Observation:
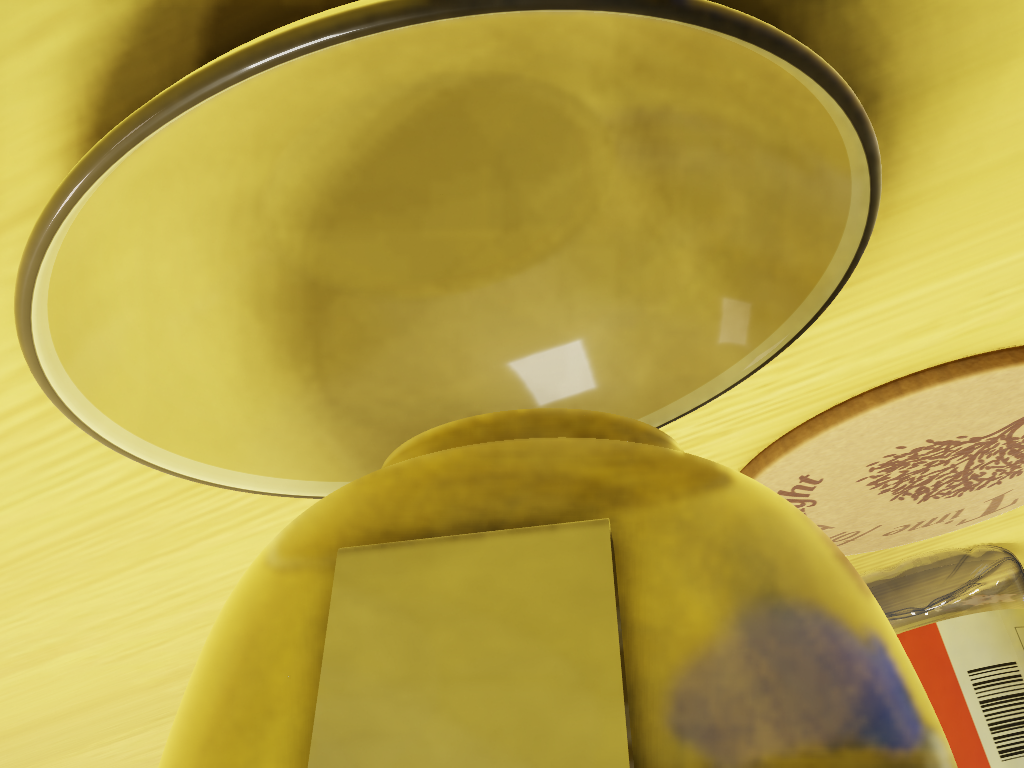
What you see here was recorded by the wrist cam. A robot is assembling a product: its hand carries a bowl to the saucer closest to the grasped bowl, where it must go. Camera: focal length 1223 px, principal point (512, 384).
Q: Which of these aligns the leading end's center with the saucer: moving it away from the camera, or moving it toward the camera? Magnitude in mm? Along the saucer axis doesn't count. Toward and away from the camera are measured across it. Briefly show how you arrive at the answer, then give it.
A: Leading end at (533, 476), saucer at (469, 318)
Gap along the axis ≈ 19.1 mm
Pushed straight in, it lands at (499, 327)
Its miss has a component of 16.2 px away from the camera
Scale that way ≈ 4.52 px/mm
Offset = 16.2 / 4.52 = 3.6 mm
Answer: Toward, 3.6 mm

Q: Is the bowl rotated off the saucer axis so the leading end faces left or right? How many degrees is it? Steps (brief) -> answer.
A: Leading end at (533, 476)
10 mm back along its center line: (538, 564)
If it were straight, that would be at (553, 562)
The difference has a component of 15.4 px left
At about 9.6 px/mm, that's 15.4 / 9.6 = 1.6 mm
Its rear end leans asin(1.6 / 10) = 9° that way, so its leading end points right
Answer: Right, 9°
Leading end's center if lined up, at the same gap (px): (502, 469)
